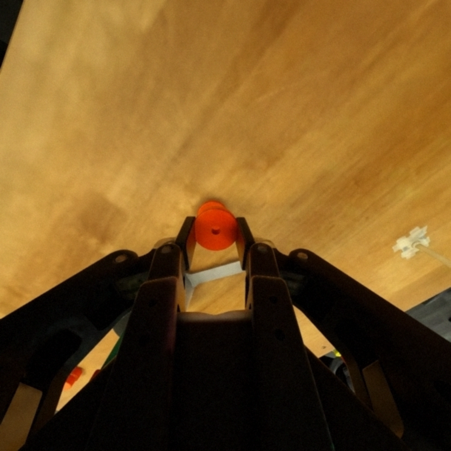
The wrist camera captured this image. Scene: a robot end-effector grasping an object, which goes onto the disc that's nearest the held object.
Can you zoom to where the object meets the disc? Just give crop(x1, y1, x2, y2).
crop(170, 170, 270, 270)
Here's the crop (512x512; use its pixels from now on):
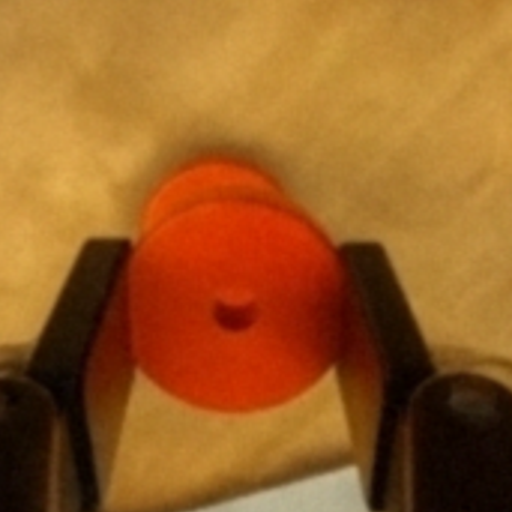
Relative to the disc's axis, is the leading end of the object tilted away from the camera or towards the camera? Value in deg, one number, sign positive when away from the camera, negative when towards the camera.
0
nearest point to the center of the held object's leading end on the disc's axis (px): (211, 318)
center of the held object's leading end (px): (236, 289)
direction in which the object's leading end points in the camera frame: [-0.06, -0.36, 0.93]
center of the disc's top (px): (220, 242)
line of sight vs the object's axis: 22 degrees
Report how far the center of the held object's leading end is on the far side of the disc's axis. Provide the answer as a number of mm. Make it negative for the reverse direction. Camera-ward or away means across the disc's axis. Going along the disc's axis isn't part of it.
-5.7
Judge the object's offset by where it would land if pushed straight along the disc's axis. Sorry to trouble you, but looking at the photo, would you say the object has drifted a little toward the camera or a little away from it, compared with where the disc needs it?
toward
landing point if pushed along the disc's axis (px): (239, 220)
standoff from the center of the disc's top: 42.1 mm
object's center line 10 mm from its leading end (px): (236, 313)
